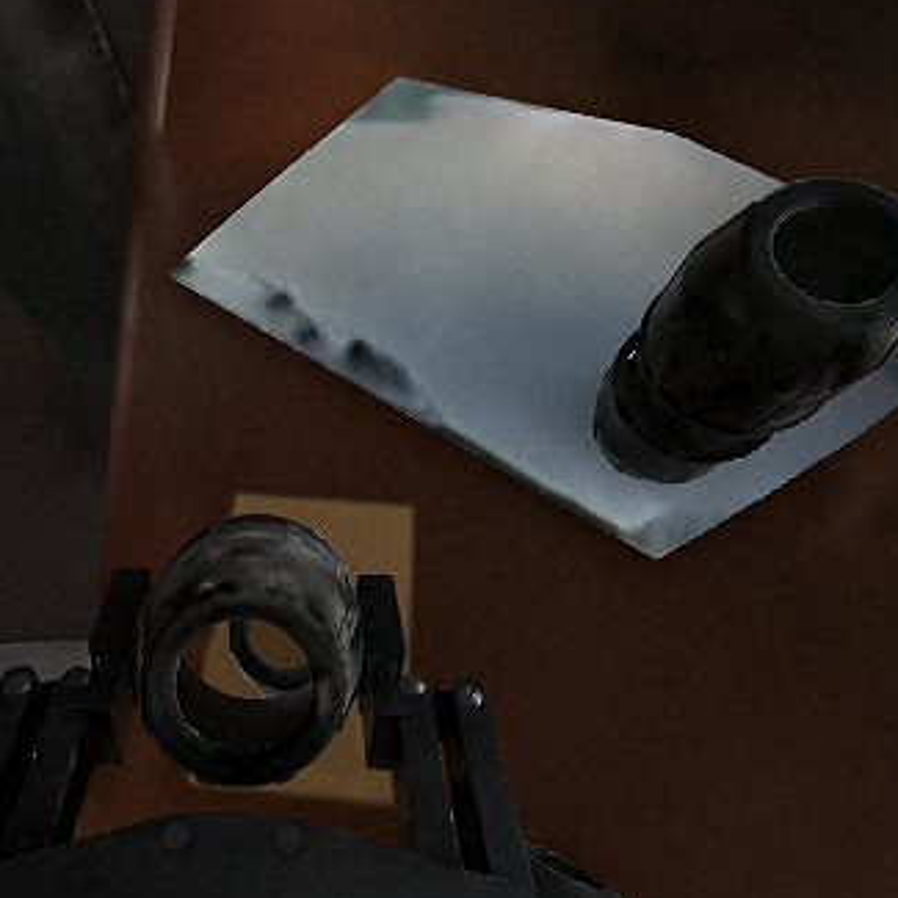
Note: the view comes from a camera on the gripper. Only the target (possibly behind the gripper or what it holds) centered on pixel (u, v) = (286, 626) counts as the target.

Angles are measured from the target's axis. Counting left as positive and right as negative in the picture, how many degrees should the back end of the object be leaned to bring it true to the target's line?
9°

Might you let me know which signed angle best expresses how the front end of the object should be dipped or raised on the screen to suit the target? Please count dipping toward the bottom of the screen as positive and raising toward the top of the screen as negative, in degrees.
+19°

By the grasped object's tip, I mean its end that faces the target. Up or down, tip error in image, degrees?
Up 19°

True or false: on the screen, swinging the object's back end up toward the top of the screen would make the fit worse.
False
